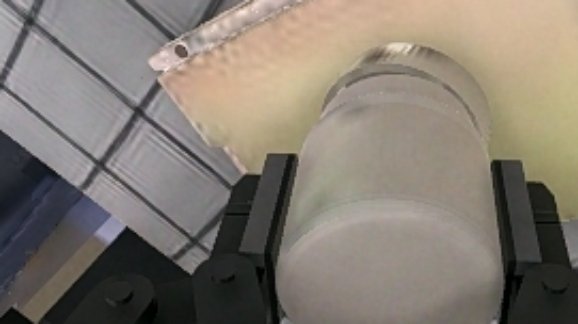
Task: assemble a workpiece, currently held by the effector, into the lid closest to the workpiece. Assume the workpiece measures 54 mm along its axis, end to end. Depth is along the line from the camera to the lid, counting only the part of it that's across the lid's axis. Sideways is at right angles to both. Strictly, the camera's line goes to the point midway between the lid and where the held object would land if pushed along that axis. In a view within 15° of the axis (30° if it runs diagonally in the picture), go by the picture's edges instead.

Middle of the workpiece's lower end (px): (395, 143)
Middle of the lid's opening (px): (399, 140)
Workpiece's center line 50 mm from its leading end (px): (389, 282)
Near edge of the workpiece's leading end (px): (428, 80)
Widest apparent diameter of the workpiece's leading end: 159 px
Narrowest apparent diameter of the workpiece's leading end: 129 px
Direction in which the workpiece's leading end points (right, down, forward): [0.03, -0.61, 0.79]
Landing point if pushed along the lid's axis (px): (404, 128)
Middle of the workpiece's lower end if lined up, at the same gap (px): (391, 155)

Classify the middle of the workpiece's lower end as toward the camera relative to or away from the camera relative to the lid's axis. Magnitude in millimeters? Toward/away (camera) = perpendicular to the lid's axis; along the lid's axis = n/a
Toward, 4 mm

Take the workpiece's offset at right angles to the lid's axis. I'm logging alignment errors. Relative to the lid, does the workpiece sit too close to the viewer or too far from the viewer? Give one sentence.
It sits too close to the viewer.

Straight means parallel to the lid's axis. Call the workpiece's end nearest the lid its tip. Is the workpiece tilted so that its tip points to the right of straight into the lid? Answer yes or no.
no

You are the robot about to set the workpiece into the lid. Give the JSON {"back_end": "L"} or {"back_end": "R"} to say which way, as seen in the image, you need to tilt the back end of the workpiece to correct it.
{"back_end": "L"}
